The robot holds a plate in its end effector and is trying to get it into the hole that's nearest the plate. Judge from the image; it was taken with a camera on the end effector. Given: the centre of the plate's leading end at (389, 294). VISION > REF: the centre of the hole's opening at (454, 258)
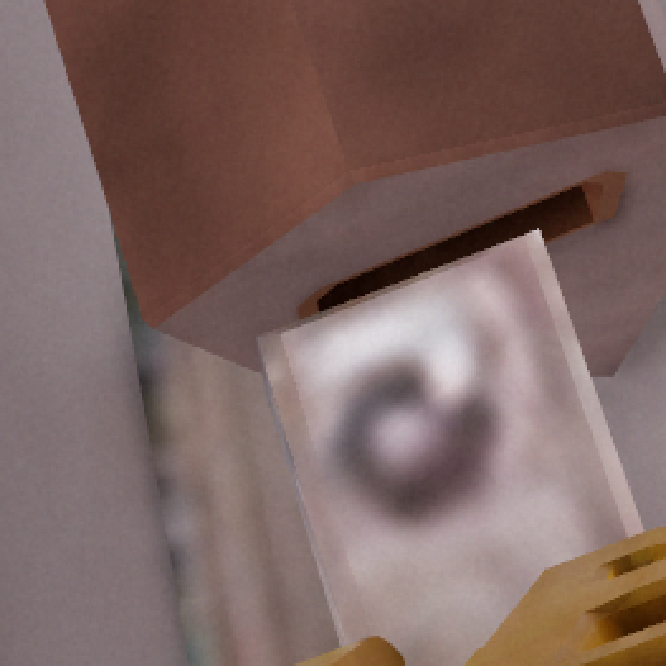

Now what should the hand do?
Tilt the plate's tail end 4.3° away from the viewer, pivoting on its leading end. Move the plate 4 mm to the right and 11 mm away from the viewer. Then slide it straight in.

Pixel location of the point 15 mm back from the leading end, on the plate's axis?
(481, 579)

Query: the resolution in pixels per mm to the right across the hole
18.4

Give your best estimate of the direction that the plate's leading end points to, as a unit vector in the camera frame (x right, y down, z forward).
[-0.31, -0.91, 0.27]

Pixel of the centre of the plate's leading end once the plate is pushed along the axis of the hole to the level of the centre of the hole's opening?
(365, 221)

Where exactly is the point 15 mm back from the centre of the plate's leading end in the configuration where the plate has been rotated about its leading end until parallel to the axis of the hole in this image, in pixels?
(487, 582)
